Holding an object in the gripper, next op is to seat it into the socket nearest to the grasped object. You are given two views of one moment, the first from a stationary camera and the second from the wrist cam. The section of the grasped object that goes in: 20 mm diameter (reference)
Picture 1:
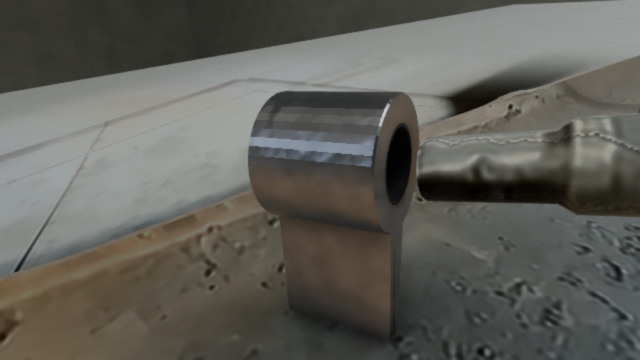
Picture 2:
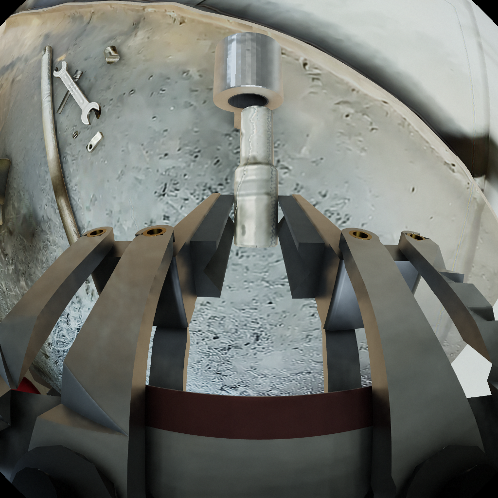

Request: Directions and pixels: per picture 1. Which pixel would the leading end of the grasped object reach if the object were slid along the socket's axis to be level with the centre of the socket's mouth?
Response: (405, 167)
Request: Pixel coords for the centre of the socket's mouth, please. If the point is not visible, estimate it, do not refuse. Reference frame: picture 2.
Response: (248, 101)
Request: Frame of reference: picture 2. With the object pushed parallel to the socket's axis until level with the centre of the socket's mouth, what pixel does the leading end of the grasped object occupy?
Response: (256, 103)
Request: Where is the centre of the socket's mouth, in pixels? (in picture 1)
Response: (399, 164)
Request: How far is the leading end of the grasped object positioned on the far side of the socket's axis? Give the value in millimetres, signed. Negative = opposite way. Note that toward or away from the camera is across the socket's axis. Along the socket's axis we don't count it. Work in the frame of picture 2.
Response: 2.9
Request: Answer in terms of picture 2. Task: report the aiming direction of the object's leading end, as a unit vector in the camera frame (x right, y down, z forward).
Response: [0.01, -1.00, -0.09]
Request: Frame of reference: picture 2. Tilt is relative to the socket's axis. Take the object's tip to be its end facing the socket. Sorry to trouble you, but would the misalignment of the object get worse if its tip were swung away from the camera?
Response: Yes
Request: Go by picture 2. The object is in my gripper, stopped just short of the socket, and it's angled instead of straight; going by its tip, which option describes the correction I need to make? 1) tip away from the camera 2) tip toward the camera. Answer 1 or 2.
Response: 2
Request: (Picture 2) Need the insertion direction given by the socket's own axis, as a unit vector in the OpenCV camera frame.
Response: [0.00, -0.98, -0.21]
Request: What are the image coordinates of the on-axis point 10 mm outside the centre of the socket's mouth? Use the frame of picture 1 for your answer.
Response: (436, 167)
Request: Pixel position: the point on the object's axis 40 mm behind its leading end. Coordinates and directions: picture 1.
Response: (597, 166)
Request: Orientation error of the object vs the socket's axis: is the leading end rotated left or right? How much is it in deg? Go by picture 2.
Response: 0°
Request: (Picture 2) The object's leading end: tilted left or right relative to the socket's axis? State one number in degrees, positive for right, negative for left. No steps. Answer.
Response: 0
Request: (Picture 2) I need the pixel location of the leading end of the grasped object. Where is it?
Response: (256, 112)
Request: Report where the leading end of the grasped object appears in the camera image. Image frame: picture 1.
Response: (426, 169)
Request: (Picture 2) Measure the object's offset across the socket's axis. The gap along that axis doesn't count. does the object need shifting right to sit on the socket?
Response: no
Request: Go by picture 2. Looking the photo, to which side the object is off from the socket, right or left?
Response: Right
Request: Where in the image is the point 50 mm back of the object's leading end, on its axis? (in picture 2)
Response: (256, 198)
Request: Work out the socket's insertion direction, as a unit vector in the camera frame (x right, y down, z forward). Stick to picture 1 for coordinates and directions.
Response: [-0.88, -0.11, 0.47]
